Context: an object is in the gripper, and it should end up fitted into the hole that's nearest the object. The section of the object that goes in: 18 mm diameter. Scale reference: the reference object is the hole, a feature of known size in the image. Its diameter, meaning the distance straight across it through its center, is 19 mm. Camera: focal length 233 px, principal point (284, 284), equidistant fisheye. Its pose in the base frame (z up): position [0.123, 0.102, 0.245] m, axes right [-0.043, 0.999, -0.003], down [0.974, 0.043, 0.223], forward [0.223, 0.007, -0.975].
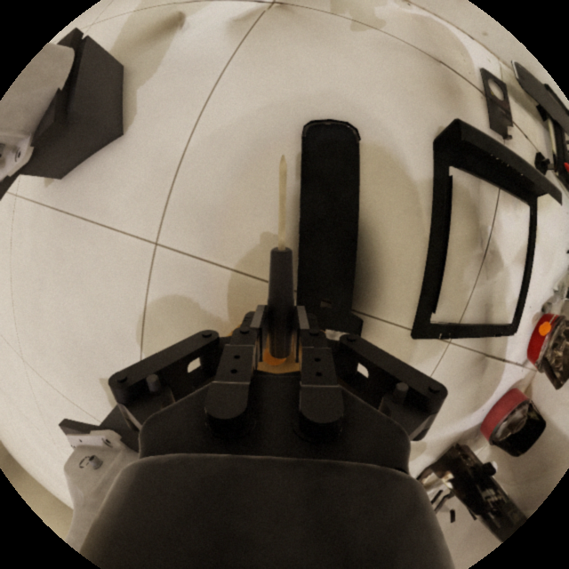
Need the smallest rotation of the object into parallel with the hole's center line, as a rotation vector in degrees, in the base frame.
[0, 7, -1]
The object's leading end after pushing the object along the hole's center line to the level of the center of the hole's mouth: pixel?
(280, 355)
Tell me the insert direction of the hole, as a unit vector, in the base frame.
[0.93, 0.00, -0.36]
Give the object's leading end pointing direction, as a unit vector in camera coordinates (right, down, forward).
[-0.02, 0.89, 0.46]
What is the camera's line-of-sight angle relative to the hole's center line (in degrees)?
38 degrees
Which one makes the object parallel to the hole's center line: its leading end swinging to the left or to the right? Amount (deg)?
Left, 1 degree
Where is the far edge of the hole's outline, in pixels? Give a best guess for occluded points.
(274, 346)
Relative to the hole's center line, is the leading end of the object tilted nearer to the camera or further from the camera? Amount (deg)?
Nearer, 7 degrees
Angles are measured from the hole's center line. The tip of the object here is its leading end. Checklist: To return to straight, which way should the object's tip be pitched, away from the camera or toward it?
The tip should be pitched 7° away from the camera.
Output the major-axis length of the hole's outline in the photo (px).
24 px
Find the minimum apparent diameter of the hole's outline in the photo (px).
19 px
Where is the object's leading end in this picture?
(280, 353)
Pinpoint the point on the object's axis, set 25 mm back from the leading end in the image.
(280, 327)
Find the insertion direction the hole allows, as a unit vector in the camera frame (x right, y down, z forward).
[-0.04, 0.83, 0.56]
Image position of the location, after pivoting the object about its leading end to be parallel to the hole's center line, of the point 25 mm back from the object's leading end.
(281, 330)
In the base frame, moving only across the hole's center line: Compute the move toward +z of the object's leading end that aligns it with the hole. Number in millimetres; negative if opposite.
0
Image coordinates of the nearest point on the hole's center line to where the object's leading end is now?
(274, 353)
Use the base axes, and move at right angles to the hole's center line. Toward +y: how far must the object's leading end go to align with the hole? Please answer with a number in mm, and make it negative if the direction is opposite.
-5
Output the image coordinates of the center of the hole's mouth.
(274, 355)
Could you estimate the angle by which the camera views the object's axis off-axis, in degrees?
46 degrees
